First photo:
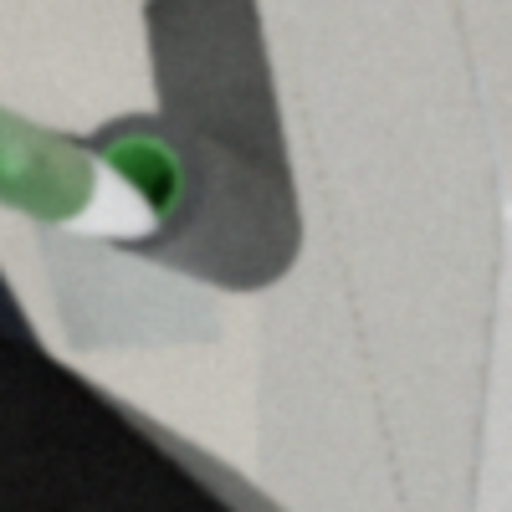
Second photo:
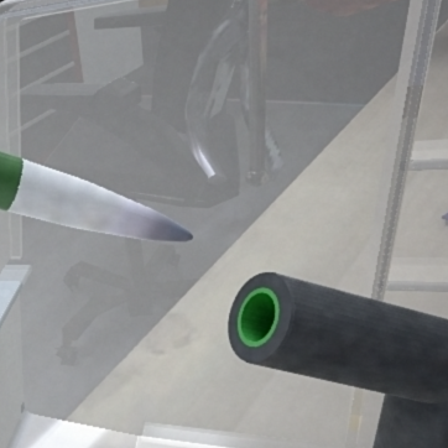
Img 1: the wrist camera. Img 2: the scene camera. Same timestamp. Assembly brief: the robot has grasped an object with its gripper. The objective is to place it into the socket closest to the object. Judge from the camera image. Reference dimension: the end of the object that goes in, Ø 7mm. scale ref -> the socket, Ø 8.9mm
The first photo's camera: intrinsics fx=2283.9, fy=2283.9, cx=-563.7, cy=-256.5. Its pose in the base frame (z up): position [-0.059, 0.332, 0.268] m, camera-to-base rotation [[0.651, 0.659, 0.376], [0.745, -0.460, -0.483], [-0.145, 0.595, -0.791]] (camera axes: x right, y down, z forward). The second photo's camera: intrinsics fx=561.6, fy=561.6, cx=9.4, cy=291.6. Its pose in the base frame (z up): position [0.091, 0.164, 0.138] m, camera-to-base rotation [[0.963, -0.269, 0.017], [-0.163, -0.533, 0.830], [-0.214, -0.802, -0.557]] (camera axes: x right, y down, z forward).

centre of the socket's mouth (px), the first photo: [137, 180]
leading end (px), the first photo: [151, 224]
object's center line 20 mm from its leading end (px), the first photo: [92, 198]
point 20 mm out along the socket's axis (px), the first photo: [78, 152]
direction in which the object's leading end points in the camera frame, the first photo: [0.55, 0.30, 0.78]
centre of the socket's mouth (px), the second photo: [257, 317]
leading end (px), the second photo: [191, 237]
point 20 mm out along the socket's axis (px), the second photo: [157, 292]
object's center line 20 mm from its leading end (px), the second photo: [83, 205]
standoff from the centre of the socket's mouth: 16.6 mm
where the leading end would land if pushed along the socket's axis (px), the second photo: [274, 260]
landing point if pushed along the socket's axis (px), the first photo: [198, 245]
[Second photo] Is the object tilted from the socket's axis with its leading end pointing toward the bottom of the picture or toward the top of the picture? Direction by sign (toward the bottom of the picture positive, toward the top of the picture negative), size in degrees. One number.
1
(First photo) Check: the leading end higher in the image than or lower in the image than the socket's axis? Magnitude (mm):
lower, 4.0 mm
